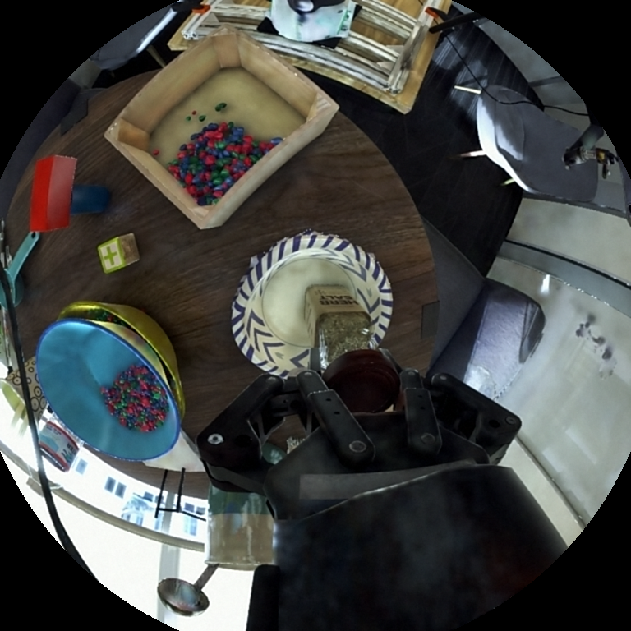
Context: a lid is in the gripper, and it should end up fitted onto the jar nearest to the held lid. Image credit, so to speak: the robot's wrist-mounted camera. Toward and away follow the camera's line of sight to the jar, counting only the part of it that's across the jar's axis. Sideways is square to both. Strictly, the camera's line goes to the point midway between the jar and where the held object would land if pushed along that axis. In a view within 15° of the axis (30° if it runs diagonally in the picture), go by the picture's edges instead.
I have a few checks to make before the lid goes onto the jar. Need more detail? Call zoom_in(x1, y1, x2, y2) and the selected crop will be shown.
zoom_in(300, 290, 430, 420)
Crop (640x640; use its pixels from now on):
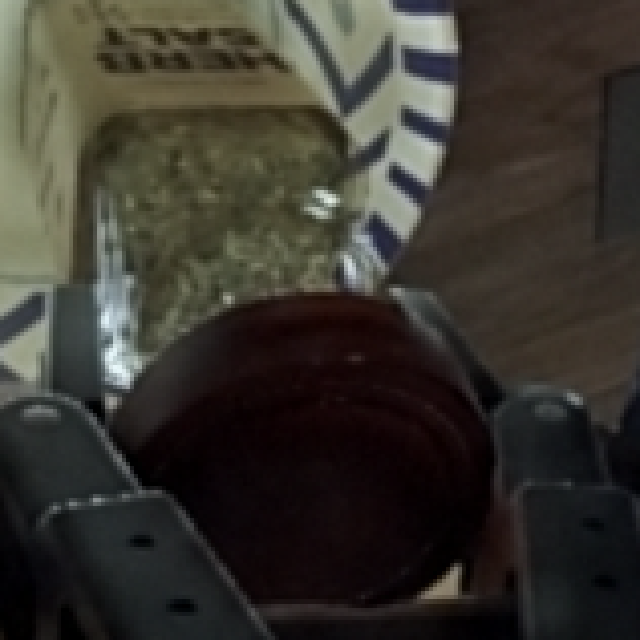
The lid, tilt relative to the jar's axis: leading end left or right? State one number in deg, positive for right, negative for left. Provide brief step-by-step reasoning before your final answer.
Leading end at [290, 444]
10 mm back along its center line: [305, 503]
If it were straight, that would be at [318, 501]
The difference has a component of 12.8 px left
At about 9.27 px/mm, that's 12.8 / 9.27 = 1.4 mm
Its tail end leans asin(1.4 / 10) = 8° that way, so its leading end points right
=> 8
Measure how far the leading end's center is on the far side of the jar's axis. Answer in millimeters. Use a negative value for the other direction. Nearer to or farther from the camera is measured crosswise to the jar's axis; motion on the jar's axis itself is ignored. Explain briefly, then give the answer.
Leading end at [290, 444], jar at [271, 354]
Gap along the axis ≈ 24.3 mm
Pushed straight on, it lands at [232, 328]
Its miss has a component of 40.7 px to the near side
Scale that way ≈ 5.78 px/mm
Offset = 40.7 / 5.78 = 7.0 mm
=> -7.0
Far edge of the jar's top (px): [314, 441]
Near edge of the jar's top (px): [219, 254]
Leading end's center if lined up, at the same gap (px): [331, 469]
